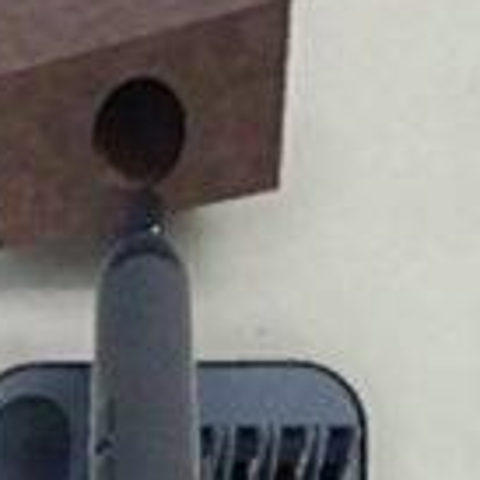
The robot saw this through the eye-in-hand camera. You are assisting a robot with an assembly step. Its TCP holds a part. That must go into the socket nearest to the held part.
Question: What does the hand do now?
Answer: Shift the part 0.9 mm to the left and 1.7 mm nearer to the camera. Then guide it straight in.

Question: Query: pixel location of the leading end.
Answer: (142,209)

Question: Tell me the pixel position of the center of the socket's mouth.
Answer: (138,137)

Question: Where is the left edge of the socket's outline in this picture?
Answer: (90,142)

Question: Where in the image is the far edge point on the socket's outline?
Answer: (137,190)

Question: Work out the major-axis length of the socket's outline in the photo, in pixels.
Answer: 116 px

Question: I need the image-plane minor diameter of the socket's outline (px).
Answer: 93 px

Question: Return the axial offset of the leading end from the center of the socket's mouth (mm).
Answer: 17.8 mm

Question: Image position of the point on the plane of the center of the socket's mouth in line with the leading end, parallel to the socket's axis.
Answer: (143,147)

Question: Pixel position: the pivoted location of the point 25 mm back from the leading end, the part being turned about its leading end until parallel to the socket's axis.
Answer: (140,308)

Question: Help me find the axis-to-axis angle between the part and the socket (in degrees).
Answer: 1°
